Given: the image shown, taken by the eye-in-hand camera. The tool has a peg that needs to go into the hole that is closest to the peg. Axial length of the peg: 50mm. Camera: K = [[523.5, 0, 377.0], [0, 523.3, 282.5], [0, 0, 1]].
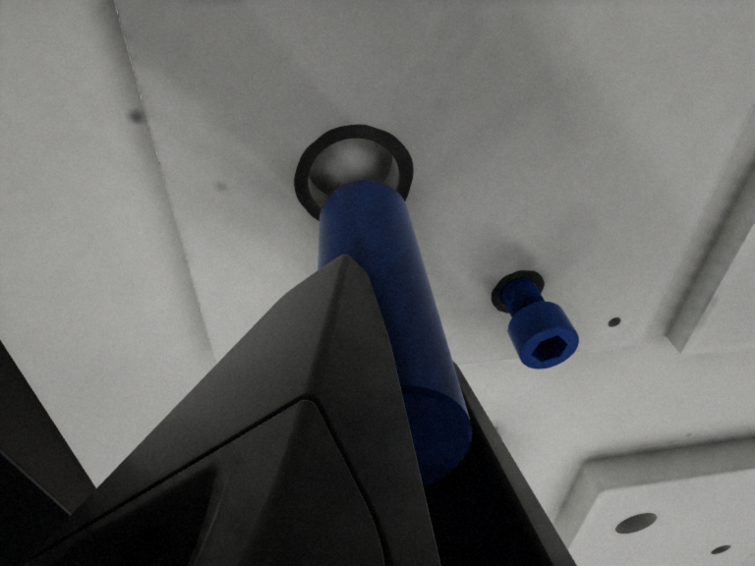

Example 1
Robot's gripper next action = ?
Swing the peg's tail end 3° right and 7° to the far side, pivoting on its leading end. Shift the peg 3.2 mm to the near side. Then guide it straight in.
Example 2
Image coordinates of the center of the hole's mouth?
[354, 181]
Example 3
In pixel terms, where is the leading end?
[364, 221]
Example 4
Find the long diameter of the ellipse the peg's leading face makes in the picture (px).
90 px
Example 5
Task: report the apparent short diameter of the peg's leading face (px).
81 px
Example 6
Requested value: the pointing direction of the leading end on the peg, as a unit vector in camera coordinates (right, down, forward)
[-0.08, -0.55, 0.83]
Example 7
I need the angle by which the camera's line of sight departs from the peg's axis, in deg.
27°
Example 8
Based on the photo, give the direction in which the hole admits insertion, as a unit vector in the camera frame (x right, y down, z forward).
[-0.15, -0.63, 0.76]
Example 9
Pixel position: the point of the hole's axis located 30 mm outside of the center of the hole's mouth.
[379, 284]
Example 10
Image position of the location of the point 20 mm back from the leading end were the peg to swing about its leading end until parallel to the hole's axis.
[382, 294]
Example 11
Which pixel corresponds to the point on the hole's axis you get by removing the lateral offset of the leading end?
[360, 206]
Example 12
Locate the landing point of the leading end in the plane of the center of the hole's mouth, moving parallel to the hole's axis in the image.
[358, 196]
